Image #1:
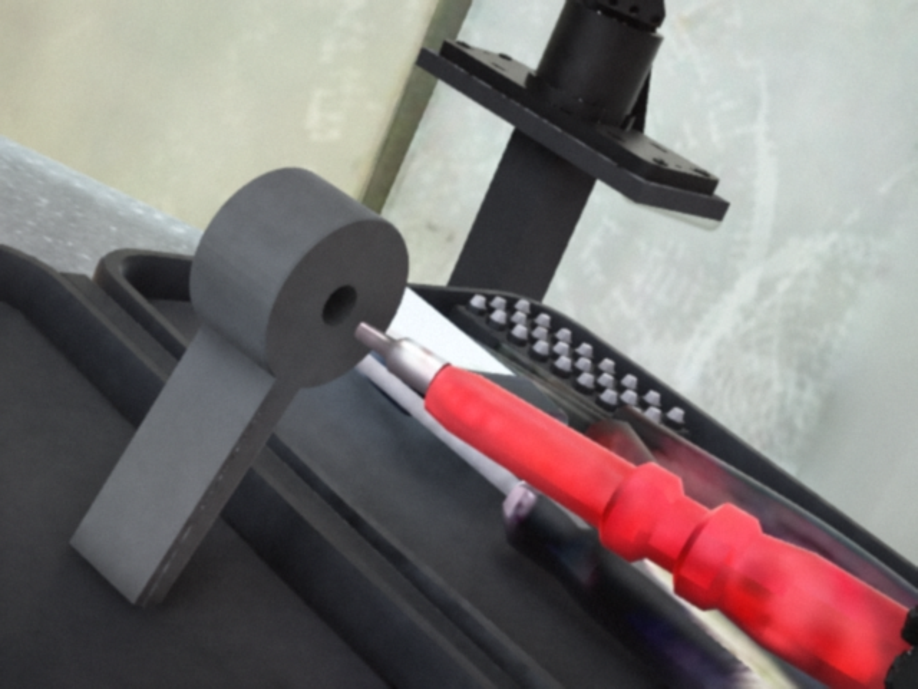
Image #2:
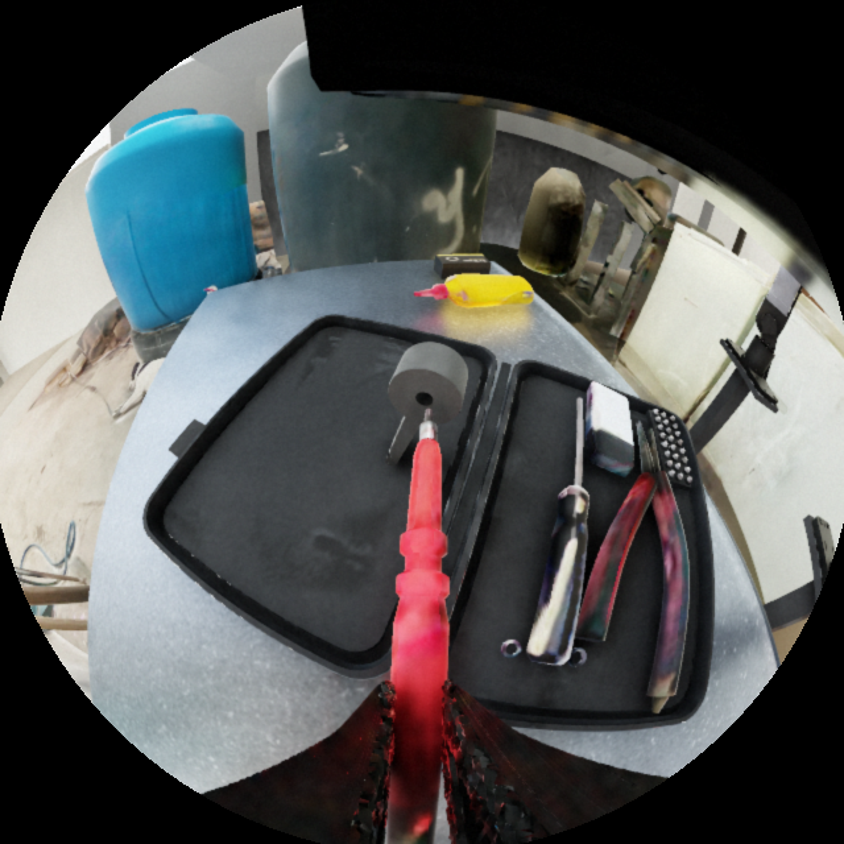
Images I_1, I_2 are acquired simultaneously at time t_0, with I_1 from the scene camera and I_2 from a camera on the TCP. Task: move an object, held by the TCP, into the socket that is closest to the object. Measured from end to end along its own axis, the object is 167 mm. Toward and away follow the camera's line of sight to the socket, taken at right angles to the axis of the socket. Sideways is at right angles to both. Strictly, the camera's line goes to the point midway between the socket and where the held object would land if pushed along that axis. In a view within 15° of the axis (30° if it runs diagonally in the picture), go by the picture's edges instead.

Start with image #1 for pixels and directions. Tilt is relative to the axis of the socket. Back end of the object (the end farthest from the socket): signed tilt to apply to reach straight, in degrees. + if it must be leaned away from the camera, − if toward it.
-10°

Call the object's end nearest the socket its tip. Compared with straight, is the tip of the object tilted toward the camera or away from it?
The tip is tilted 10° toward the camera.

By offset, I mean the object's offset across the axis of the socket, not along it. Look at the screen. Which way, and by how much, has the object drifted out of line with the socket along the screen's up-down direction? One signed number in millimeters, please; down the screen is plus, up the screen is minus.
+1.3 mm

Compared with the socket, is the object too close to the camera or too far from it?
Too far

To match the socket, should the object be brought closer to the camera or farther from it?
Closer

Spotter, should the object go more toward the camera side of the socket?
Yes
